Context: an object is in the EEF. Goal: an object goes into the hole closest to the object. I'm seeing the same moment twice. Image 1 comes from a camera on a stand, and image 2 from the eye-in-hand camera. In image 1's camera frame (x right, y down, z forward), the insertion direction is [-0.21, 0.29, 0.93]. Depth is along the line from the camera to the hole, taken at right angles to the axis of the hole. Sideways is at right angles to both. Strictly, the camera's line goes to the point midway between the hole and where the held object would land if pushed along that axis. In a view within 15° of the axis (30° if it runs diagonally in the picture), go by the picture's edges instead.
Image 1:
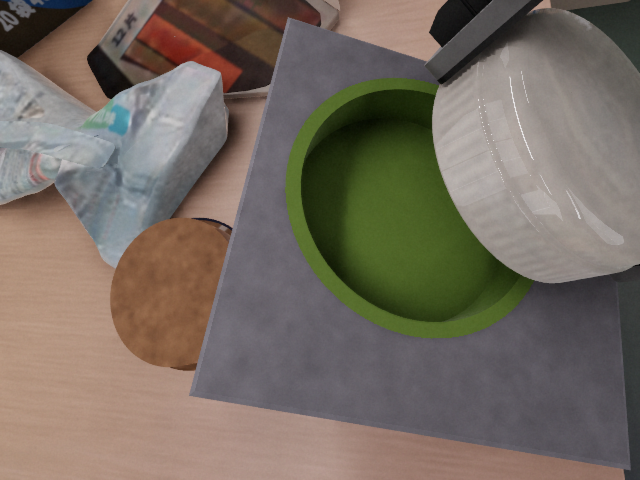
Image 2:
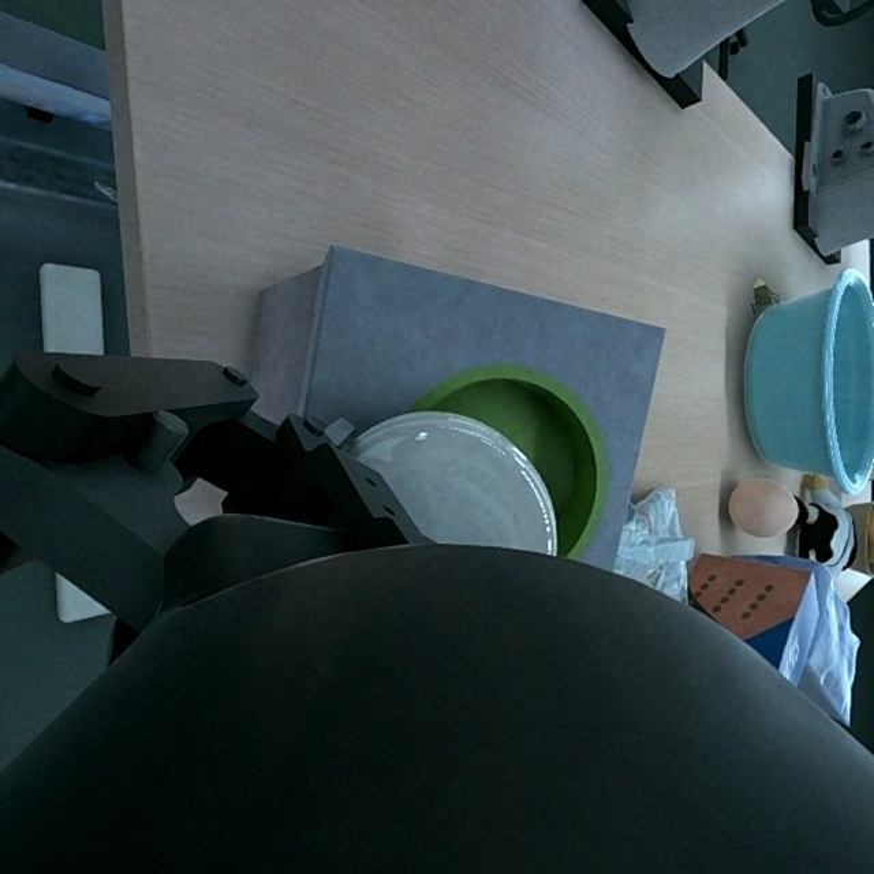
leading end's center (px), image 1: [523, 164]
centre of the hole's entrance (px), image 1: [423, 195]
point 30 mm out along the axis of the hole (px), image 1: [482, 145]
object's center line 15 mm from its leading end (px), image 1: [574, 140]
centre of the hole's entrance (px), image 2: [499, 488]
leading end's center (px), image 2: [431, 524]
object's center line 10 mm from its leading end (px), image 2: [431, 534]
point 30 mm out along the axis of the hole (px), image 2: [539, 511]
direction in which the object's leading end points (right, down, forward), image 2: [-0.02, -0.13, 0.99]
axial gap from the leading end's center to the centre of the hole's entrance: 11.2 mm
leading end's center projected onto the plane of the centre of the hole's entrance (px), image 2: [422, 515]
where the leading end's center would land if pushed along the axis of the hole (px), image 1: [499, 181]
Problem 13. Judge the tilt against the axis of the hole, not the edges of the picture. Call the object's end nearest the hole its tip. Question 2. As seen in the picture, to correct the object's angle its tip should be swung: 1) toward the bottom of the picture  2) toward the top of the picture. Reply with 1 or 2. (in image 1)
1
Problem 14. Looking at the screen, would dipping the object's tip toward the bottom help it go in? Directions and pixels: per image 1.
Yes
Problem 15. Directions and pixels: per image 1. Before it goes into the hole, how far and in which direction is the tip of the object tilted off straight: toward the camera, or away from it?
12° toward the camera
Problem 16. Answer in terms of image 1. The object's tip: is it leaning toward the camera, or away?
toward
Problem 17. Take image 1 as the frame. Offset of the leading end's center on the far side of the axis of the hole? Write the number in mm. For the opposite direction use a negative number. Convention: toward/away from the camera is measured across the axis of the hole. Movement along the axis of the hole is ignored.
25.8
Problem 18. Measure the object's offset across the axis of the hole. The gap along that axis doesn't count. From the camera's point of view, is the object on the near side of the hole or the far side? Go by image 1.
The far side.
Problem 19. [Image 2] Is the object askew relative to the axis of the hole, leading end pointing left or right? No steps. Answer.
right
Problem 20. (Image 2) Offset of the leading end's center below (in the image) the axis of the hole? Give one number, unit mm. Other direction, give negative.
7.1
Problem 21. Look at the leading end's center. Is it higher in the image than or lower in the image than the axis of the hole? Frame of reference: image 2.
lower
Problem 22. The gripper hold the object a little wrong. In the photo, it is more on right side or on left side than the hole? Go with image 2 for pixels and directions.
Left side
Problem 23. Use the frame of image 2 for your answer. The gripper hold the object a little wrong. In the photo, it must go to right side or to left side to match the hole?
Right side
